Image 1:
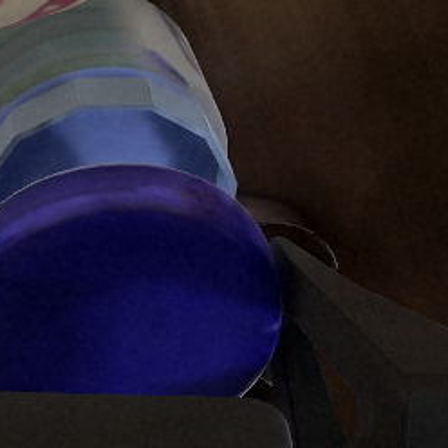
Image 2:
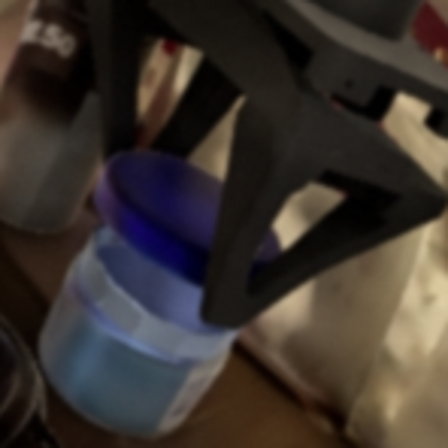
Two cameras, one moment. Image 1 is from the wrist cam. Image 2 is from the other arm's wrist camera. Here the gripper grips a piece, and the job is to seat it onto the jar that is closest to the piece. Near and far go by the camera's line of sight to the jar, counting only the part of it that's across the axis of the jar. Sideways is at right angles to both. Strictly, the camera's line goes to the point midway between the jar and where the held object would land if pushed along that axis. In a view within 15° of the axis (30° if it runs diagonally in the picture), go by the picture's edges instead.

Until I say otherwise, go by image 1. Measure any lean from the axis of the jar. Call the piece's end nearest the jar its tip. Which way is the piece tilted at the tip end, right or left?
Right
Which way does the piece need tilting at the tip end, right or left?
Left
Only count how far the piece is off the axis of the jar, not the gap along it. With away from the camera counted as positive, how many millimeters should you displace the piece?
-3.6 mm
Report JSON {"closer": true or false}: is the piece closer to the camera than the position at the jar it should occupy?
{"closer": false}
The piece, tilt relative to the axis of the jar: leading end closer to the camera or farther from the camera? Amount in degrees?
Farther, 2°
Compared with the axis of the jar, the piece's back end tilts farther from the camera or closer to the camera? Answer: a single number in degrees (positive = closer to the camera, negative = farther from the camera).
2
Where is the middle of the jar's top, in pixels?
[107, 214]
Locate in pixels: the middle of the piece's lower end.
[119, 283]
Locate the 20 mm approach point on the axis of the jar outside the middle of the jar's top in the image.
[119, 282]
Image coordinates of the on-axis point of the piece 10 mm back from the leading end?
[119, 321]
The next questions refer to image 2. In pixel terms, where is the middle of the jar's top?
[170, 274]
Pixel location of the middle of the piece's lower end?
[182, 238]
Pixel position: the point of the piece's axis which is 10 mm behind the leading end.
[194, 212]
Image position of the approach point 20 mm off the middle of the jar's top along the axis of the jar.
[196, 229]
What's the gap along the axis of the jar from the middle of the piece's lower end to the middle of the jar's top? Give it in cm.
1.63 cm
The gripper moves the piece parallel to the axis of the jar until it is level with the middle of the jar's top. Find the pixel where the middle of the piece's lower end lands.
[162, 275]
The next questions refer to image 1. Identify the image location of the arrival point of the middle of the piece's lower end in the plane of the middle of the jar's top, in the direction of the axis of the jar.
[109, 227]
